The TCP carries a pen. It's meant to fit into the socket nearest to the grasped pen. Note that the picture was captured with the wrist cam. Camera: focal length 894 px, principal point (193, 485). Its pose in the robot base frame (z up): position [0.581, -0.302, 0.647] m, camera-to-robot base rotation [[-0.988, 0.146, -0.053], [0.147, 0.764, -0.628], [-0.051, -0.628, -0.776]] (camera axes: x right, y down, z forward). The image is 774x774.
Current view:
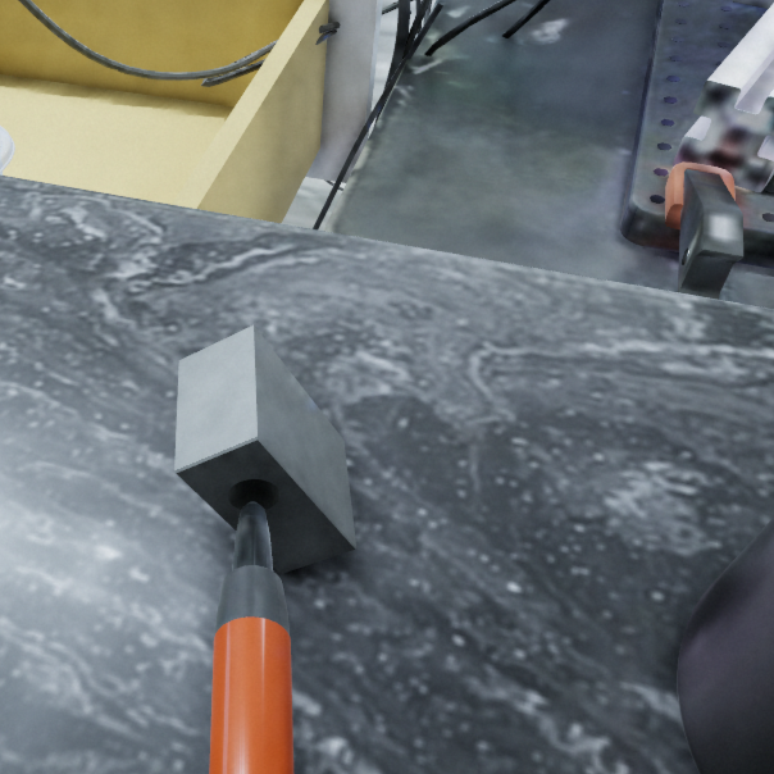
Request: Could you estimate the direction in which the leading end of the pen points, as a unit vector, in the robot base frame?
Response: [-0.19, -0.96, -0.19]
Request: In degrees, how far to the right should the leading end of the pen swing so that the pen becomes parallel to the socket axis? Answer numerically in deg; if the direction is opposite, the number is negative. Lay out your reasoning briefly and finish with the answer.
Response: Leading end at (252, 504)
50 mm back along its center line: (252, 706)
If it were straight, that would be at (259, 734)
The difference has a component of 6.7 px to the left
At about 5.95 px/mm, that's 6.7 / 5.95 = 1.1 mm
Its back end leans asin(1.1 / 50) = 1° that way, so its leading end points to the right
=> -1
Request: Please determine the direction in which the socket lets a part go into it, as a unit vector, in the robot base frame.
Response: [-0.16, -0.99, 0.00]
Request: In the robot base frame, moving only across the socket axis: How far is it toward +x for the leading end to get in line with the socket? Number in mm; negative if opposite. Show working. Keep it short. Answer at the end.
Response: Move to the right ≈ 0.3 mm, along [-0.99, 0.16, 0.02]
Move further from the camera ≈ -0.6 mm, along [-0.02, 0.00, -1.00]
x: 0.3 × -0.99 + -0.6 × -0.02 = -0.3 mm
=> -0.3
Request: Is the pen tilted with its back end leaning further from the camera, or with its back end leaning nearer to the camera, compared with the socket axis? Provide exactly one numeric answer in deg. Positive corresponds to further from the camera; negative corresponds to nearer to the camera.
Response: -11
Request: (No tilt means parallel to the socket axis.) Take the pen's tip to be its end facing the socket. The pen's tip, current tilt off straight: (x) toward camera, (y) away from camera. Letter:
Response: y
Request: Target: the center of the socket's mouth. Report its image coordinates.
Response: (253, 495)
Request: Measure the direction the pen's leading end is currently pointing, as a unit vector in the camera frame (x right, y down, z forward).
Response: [0.05, -0.65, 0.76]
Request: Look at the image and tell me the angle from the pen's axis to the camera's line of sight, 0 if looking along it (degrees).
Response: 42
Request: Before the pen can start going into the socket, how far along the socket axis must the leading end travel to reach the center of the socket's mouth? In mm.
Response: 1.9 mm
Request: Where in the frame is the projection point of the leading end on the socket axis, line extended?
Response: (254, 503)
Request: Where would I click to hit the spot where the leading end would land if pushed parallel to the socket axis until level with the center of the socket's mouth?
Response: (252, 497)
